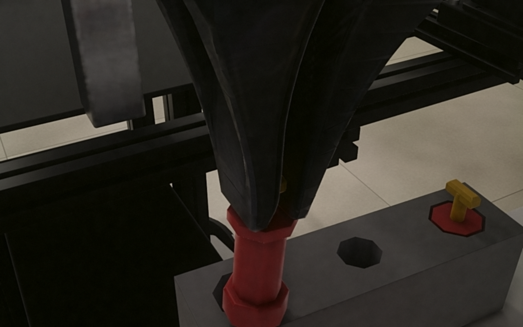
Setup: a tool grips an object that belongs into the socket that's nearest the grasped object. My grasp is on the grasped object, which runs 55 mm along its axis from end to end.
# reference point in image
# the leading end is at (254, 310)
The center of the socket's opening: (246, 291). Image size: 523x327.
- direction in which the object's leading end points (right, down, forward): [-0.07, 0.84, 0.53]
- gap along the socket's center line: 5.2 mm
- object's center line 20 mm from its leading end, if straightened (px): (253, 264)
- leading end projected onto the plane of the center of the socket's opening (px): (254, 321)

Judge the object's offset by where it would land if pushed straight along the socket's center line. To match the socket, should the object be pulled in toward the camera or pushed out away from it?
Pushed out

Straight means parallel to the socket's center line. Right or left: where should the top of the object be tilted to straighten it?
left

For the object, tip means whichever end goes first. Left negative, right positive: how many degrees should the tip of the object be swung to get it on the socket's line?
4°
